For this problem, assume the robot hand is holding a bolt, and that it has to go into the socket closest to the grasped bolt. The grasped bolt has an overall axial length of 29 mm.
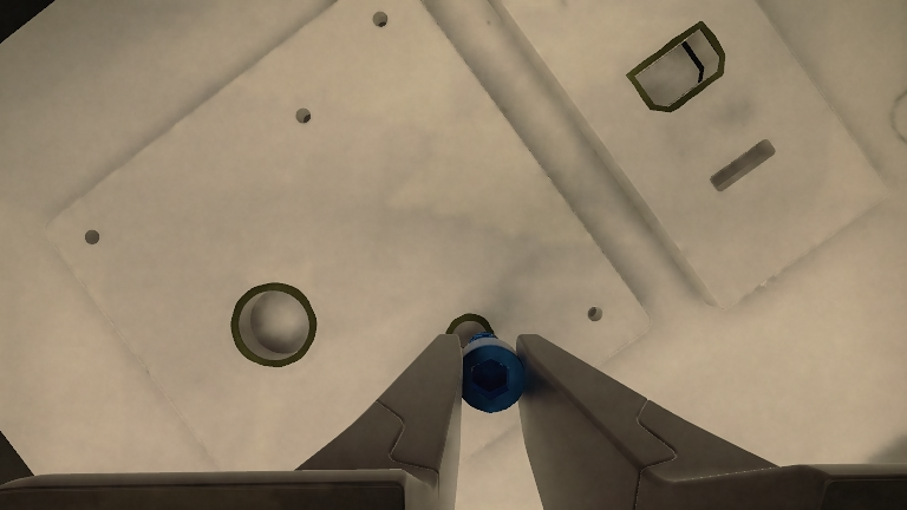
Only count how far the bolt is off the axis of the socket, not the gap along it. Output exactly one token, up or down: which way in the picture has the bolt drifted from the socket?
down
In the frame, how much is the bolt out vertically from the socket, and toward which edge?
1.0 mm, toward the bottom edge
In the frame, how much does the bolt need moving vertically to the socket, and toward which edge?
1.0 mm, toward the top edge
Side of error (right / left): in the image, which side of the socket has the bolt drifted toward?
Right
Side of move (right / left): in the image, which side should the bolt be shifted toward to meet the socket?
Left
